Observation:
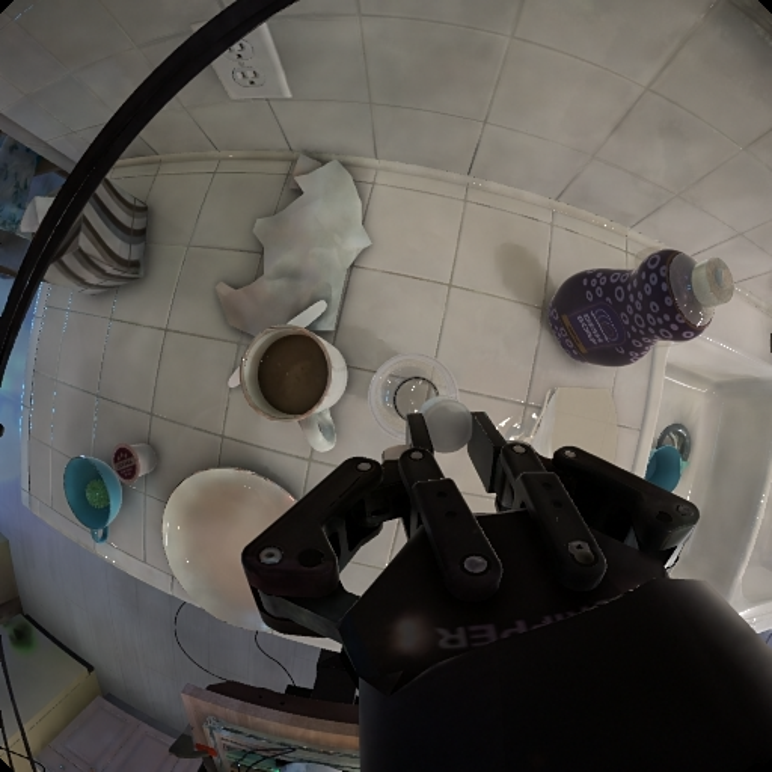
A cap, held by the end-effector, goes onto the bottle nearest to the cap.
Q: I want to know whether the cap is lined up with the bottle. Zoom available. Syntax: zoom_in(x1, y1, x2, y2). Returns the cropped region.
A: zoom_in(360, 340, 520, 500)
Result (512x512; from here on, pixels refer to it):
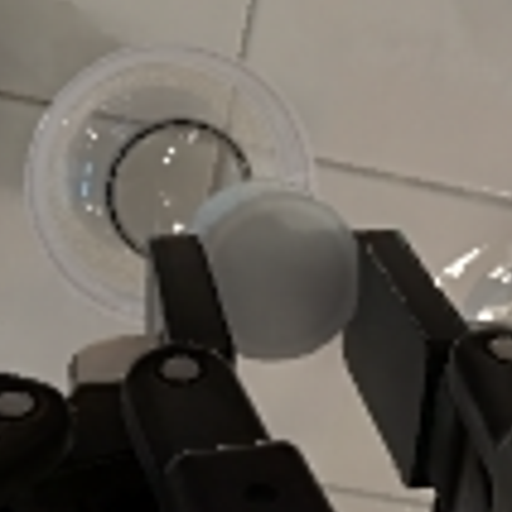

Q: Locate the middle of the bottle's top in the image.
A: (181, 194)

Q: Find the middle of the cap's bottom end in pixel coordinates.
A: (261, 262)

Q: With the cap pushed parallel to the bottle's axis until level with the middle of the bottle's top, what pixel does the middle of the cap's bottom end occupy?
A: (244, 247)

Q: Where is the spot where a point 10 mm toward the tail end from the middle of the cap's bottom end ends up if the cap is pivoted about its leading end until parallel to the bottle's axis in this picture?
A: (269, 269)

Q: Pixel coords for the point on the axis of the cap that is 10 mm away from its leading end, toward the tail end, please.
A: (275, 275)

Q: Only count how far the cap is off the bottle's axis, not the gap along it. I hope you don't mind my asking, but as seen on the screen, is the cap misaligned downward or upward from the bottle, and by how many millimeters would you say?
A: Downward, 9 mm

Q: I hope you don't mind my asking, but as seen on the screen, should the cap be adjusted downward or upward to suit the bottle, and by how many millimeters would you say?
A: Upward, 9 mm

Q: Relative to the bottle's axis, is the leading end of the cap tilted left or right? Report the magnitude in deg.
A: Left, 5 degrees

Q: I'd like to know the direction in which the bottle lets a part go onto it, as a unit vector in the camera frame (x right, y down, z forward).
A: [0.04, 0.00, 1.00]

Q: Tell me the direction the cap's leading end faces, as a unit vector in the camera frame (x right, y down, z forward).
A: [-0.05, -0.09, 0.99]

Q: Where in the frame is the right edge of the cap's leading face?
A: (344, 260)
